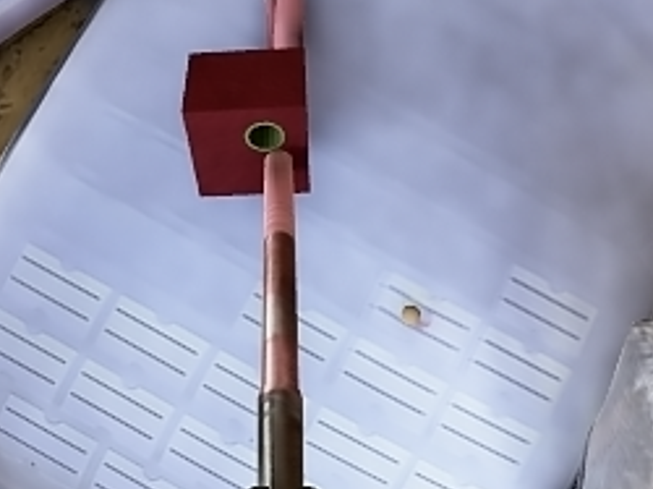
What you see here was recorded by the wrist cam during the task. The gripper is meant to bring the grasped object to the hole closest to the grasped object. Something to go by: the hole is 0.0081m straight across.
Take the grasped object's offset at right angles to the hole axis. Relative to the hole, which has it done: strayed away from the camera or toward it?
away

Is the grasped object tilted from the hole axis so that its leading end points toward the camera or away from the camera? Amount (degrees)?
11 degrees away

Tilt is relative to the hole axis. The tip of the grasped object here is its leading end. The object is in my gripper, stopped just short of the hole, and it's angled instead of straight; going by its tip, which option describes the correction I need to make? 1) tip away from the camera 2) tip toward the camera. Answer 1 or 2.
2

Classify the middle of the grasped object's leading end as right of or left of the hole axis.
Right

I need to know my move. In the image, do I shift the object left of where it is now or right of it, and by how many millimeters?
Left of it, 4 mm

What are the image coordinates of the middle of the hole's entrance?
(264, 136)

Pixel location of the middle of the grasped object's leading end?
(278, 158)

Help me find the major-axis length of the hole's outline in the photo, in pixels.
34

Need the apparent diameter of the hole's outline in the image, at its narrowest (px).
24

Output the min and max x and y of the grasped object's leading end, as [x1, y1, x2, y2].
[265, 147, 292, 169]

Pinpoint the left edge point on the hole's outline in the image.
(247, 136)

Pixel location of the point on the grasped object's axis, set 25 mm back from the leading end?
(279, 224)

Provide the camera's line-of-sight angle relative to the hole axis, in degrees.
45

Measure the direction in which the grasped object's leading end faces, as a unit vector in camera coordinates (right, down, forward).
[-0.01, -0.71, 0.70]

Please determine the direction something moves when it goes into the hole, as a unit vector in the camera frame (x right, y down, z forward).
[0.00, -0.83, 0.55]

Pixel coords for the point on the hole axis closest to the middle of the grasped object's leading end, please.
(264, 140)

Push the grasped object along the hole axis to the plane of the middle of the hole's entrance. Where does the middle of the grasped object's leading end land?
(278, 154)

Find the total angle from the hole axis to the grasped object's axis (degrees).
11
